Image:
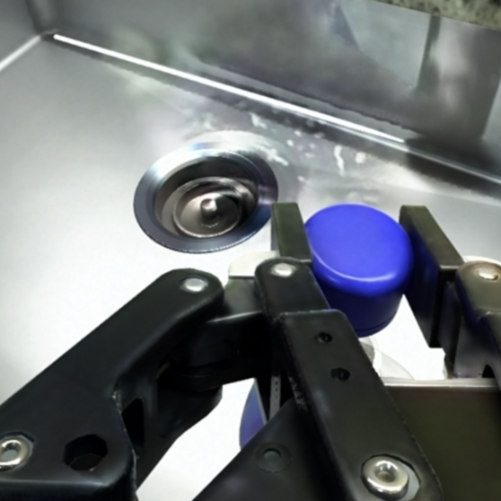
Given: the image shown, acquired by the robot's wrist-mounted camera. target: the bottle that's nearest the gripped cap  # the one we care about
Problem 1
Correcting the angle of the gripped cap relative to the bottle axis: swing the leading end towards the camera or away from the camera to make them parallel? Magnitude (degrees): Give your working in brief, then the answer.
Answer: If it were straight, the gripped cap would be seen about 31° from end-on
It's seen about 36° from end-on
Its upper end leans 36 - 31 = 5° away from the camera, so its leading end points towards the camera
Answer: Away, 5°
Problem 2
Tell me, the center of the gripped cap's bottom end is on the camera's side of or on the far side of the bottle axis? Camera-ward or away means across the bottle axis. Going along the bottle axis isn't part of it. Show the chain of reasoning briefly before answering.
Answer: Leading end at x=345, y=291, bottle at x=340, y=351
Gap along the axis ≈ 31.7 mm
Pushed straight on, it lands at x=341, y=344
Its miss has a component of 8.0 px away from the camera
Scale that way ≈ 2.94 px/mm
Offset = 8.0 / 2.94 = 2.7 mm
Answer: Far side
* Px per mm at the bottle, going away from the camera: 3.0
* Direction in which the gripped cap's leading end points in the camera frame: [-0.03, 0.73, 0.68]
